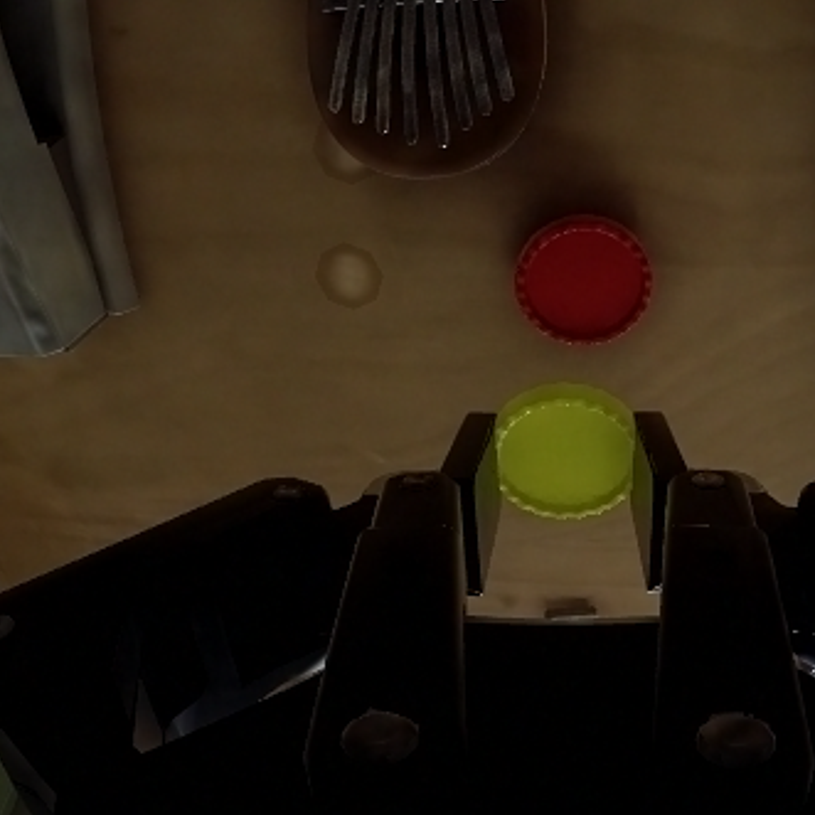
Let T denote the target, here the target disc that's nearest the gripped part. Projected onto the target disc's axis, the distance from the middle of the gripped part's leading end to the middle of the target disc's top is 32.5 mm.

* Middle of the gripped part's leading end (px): (565,444)
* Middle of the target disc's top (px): (584,286)
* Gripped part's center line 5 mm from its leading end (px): (565,460)
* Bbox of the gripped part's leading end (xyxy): [489, 381, 641, 500]
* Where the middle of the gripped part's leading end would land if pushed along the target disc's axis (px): (566,365)
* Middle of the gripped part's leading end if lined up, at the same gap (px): (587,356)
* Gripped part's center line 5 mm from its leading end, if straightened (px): (565,459)
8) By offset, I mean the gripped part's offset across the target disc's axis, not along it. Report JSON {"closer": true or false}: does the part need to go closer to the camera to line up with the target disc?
{"closer": true}
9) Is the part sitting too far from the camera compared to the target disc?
Yes
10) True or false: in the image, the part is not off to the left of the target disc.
False
